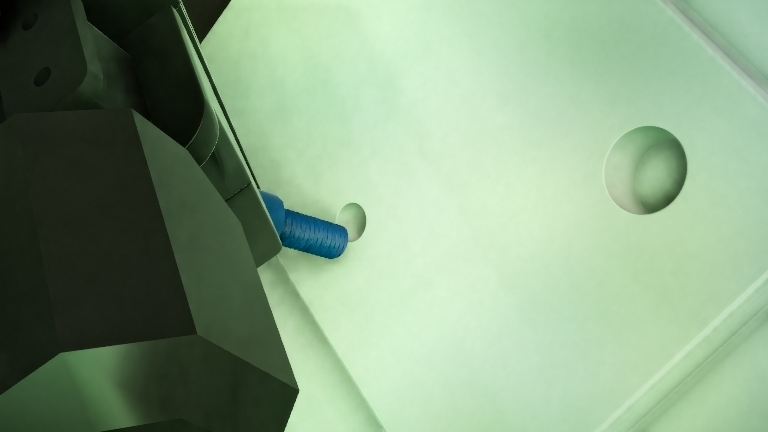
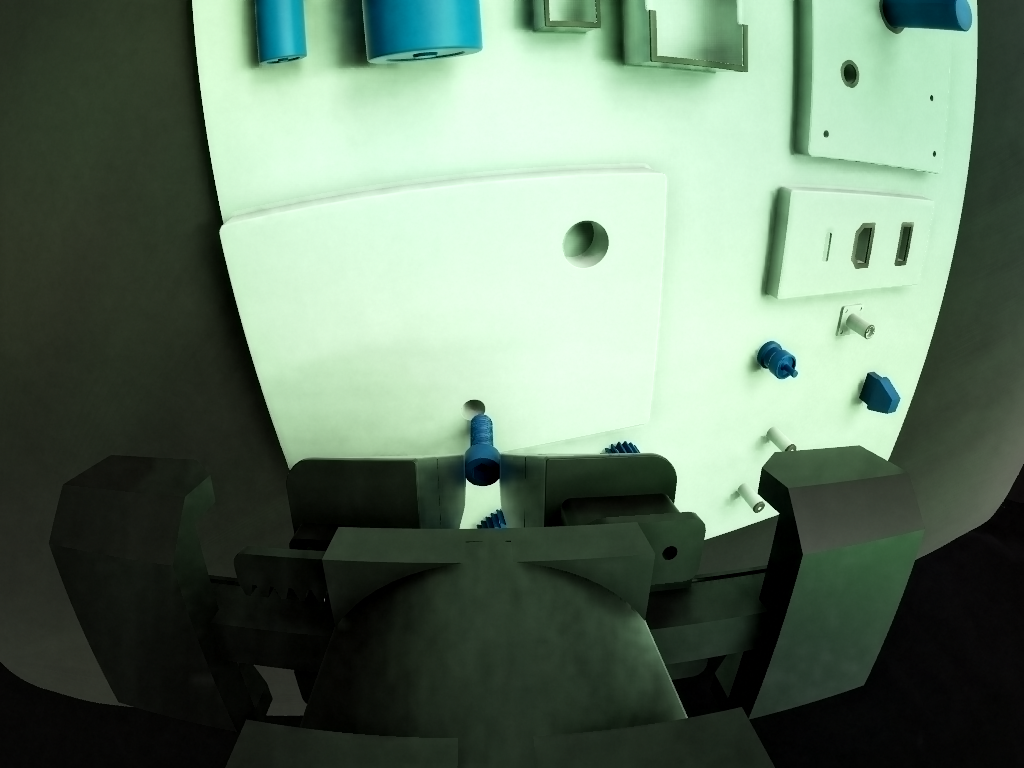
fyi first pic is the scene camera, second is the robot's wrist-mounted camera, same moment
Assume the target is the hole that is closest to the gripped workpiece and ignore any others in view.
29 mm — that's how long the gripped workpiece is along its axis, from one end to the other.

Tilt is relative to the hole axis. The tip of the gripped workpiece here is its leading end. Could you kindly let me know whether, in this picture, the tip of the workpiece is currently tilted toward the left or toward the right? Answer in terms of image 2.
The tip is tilted toward the right.
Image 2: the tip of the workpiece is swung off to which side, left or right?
right
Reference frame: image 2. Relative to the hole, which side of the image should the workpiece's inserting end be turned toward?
Left
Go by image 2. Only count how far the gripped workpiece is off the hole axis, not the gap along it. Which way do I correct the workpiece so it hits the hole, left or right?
left
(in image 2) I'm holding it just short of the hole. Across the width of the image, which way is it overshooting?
To the right.
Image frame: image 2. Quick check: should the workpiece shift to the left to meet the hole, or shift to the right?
It should shift to the left.
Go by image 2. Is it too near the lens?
No
